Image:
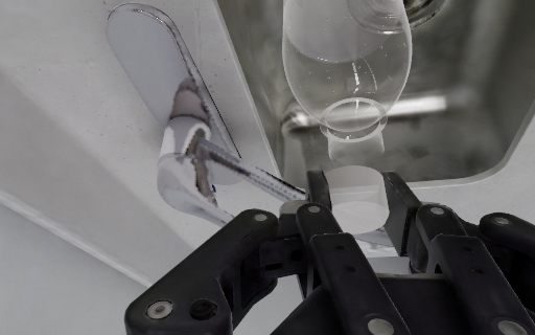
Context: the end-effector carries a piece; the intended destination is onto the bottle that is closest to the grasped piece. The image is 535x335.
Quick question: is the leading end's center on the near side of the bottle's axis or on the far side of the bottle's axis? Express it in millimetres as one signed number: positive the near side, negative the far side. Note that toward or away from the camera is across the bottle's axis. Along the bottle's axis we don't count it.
-0.3
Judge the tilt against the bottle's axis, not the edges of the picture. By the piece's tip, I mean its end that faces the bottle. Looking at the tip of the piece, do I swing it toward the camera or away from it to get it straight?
Toward
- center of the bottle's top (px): (353, 123)
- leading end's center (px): (350, 184)
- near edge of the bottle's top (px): (350, 101)
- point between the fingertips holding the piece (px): (348, 189)
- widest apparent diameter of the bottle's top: 68 px
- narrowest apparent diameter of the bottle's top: 42 px
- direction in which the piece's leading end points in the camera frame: [0.03, -0.81, 0.58]
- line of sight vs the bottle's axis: 51°
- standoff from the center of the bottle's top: 34.5 mm
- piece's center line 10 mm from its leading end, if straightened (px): (352, 204)
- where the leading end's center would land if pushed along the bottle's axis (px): (344, 125)
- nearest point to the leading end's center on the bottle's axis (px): (359, 183)
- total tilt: 3°
